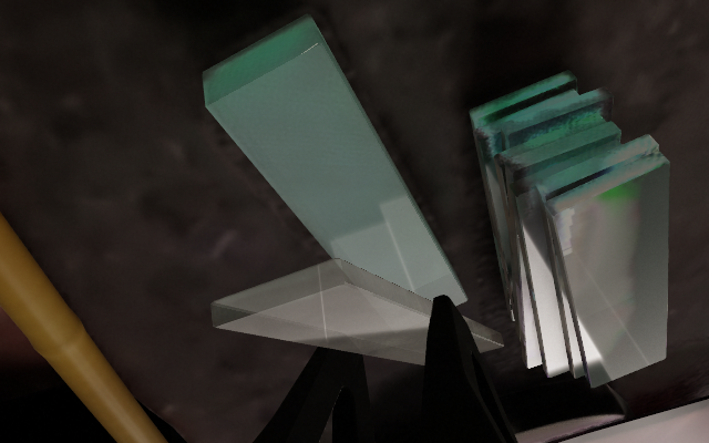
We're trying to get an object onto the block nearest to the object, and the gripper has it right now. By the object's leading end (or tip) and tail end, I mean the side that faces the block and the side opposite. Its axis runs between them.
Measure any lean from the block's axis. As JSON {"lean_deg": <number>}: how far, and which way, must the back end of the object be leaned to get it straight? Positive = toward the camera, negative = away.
{"lean_deg": 20}
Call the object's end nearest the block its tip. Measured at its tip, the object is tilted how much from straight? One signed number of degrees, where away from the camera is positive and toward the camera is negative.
-20°
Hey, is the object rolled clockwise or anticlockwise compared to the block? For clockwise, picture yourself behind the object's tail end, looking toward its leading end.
Anticlockwise
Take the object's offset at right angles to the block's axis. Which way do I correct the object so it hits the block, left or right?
right
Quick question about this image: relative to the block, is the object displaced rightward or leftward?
It's displaced leftward.
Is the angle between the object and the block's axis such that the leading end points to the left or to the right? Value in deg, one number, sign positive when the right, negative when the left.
7
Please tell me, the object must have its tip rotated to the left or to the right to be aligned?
To the left.
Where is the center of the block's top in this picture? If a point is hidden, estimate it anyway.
(367, 226)
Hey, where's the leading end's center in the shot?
(397, 321)
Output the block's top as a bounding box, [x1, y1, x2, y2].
[201, 39, 470, 335]
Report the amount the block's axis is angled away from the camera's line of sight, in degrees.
48°
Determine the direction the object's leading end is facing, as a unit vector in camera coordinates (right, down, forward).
[-0.19, -0.91, 0.38]
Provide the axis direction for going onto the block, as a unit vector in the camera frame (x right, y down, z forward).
[-0.23, -0.70, 0.68]
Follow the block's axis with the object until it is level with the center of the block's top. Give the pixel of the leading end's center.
(367, 234)
